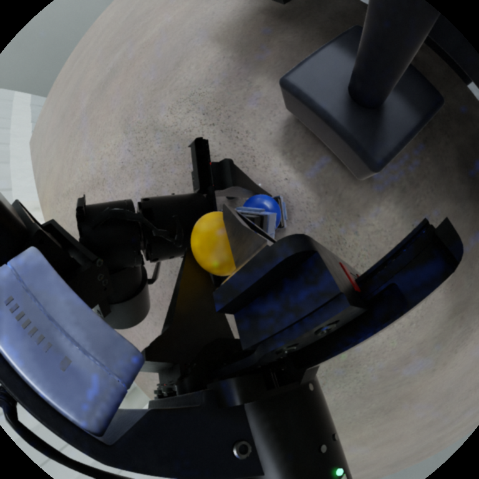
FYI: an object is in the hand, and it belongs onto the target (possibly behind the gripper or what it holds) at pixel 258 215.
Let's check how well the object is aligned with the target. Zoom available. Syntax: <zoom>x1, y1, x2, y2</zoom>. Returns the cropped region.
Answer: <zoom>190, 170, 300, 280</zoom>
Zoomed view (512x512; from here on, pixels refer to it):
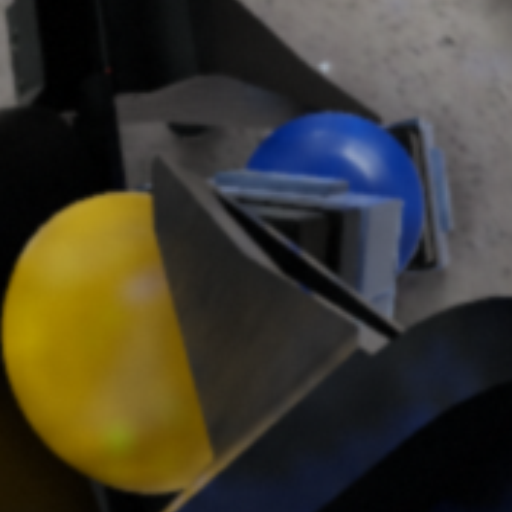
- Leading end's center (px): [297, 282]
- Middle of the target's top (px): [319, 211]
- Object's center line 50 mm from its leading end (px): [170, 332]
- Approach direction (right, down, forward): [0.31, -0.15, 0.94]
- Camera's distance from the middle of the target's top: 20.0 cm
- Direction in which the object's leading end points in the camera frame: [0.43, -0.18, 0.89]
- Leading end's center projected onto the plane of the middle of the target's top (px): [316, 274]
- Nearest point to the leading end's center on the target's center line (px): [301, 215]
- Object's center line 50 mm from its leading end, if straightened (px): [210, 321]
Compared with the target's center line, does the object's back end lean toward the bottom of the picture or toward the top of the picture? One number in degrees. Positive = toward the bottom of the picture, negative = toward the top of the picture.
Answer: 2
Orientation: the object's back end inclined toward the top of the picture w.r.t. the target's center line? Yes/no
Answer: No
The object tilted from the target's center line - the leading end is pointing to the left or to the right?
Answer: Right
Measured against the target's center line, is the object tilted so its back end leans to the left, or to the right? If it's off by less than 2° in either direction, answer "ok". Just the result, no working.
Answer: Left
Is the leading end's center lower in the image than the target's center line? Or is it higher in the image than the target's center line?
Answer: Lower
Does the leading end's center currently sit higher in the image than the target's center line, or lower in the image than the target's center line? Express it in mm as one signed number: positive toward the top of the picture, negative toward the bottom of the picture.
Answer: -12.9
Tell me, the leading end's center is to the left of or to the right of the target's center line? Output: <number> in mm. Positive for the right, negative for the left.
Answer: -0.6
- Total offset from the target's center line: 12.9 mm
